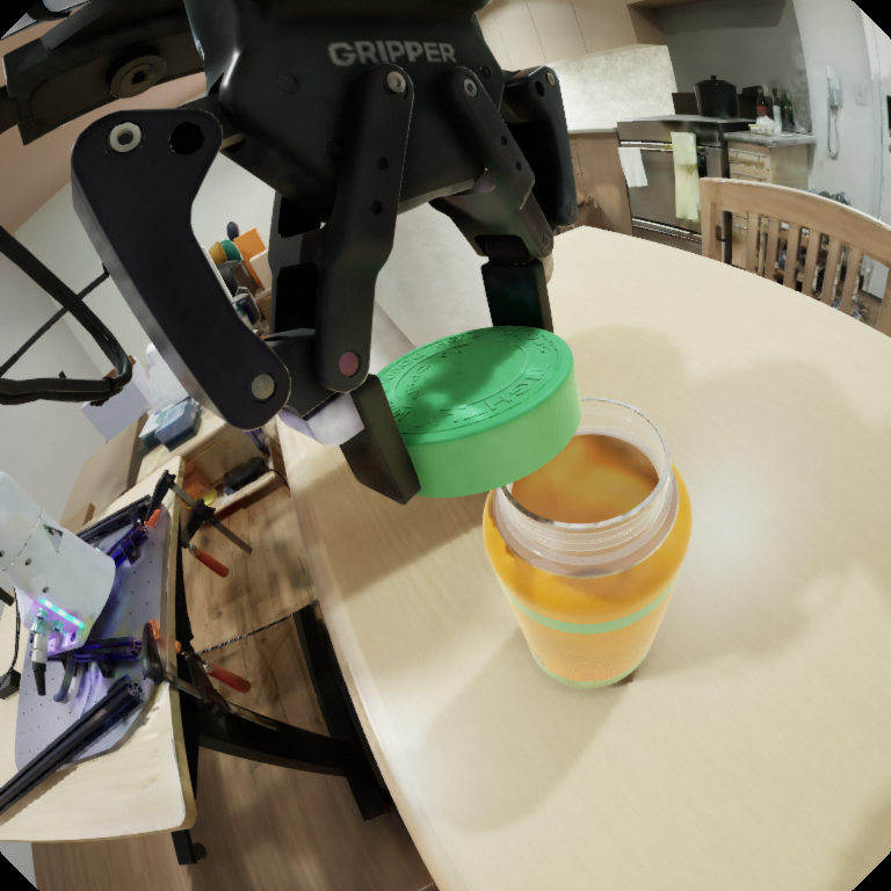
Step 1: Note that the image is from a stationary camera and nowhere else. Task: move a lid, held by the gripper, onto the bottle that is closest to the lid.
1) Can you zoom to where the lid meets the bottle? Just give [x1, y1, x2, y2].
[260, 170, 800, 710]
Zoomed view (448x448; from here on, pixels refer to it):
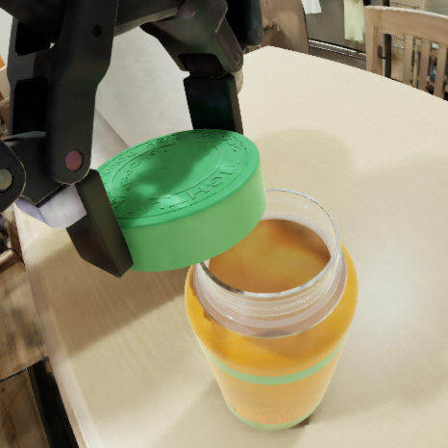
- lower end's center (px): [176, 207]
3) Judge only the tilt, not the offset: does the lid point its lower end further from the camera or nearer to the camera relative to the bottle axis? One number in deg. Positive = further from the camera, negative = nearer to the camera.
-8.0
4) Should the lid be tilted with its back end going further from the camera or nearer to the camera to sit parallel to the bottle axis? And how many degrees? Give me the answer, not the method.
nearer, 8.0°
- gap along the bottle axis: 21.0 mm
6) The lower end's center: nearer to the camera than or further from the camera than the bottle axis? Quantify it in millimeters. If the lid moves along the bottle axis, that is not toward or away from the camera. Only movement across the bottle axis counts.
further, 5.5 mm
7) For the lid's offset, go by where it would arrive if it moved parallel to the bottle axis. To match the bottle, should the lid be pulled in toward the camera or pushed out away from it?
Pulled in
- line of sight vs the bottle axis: 42.9°
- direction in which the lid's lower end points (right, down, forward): [0.29, 0.78, 0.55]
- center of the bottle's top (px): [267, 234]
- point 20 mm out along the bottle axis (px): [263, 198]
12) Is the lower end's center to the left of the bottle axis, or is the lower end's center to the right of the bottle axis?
left
